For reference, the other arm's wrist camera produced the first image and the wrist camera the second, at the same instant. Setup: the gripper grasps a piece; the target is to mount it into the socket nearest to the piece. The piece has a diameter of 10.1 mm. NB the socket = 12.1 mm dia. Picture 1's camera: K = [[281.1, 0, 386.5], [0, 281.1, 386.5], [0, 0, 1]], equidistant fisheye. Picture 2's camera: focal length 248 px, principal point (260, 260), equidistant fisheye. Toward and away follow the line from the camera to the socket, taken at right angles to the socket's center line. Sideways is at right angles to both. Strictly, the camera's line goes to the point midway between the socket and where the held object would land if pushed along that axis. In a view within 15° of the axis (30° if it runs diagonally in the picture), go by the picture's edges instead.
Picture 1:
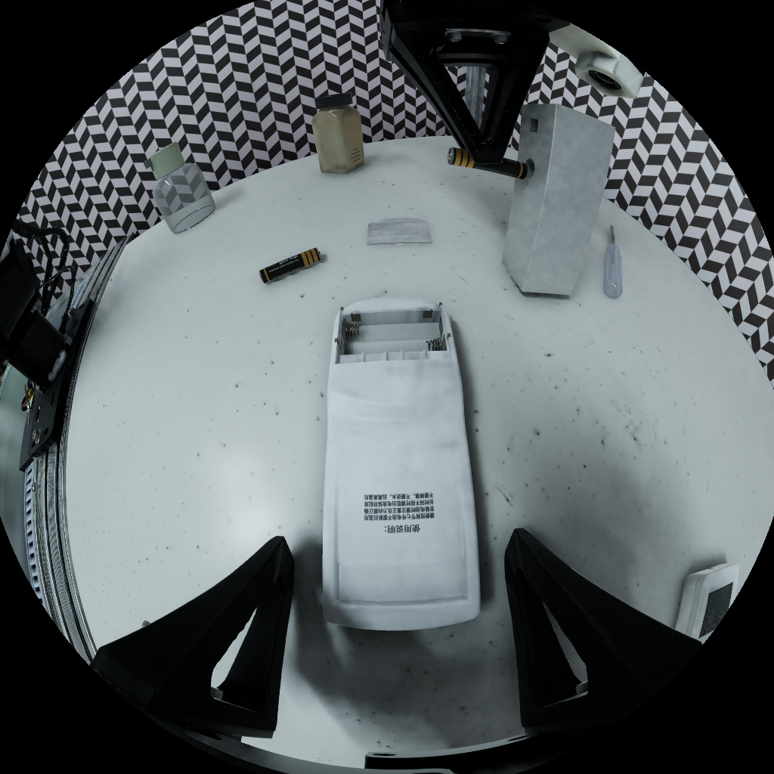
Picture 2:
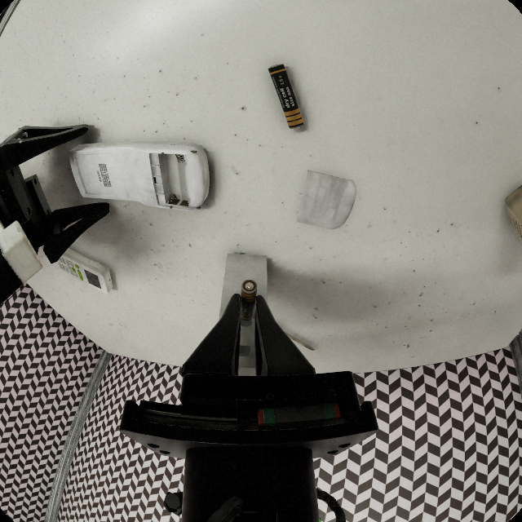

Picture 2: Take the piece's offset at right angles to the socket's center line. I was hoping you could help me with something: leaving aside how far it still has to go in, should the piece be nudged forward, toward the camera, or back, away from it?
forward
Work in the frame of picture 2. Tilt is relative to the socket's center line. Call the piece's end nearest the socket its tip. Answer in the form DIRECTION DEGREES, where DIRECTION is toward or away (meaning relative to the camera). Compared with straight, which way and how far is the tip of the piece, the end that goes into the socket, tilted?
away 5
